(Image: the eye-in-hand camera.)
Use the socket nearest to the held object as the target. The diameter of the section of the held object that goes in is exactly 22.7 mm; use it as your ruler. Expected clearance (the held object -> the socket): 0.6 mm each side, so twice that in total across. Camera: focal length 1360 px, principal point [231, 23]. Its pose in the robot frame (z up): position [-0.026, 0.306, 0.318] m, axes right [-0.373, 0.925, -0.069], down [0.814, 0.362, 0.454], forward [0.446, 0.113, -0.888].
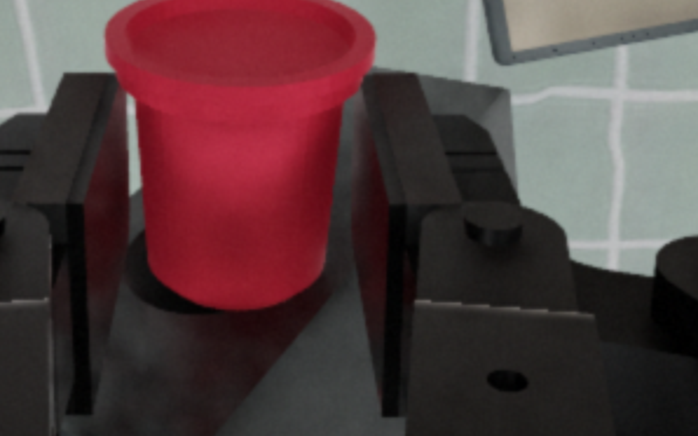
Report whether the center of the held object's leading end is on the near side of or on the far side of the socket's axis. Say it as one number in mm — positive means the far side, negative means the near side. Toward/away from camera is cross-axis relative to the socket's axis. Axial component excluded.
-7.2
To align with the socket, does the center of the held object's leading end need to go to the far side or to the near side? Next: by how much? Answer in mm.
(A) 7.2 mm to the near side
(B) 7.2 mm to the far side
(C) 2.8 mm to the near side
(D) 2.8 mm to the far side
B
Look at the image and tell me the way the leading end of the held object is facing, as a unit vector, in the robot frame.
[0.93, 0.37, 0.10]
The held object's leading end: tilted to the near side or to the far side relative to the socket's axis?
Near side
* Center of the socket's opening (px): [218, 251]
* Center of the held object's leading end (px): [236, 270]
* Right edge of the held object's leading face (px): [318, 266]
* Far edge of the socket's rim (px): [208, 198]
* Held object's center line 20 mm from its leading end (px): [238, 116]
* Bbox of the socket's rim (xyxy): [122, 195, 315, 314]
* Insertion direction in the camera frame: [0.16, 0.88, 0.44]
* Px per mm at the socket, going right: 8.1
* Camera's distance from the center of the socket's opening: 17.0 cm
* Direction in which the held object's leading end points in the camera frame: [-0.01, 0.93, 0.37]
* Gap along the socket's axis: 2.0 mm
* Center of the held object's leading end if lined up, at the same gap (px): [215, 238]
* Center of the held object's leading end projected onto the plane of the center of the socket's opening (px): [238, 283]
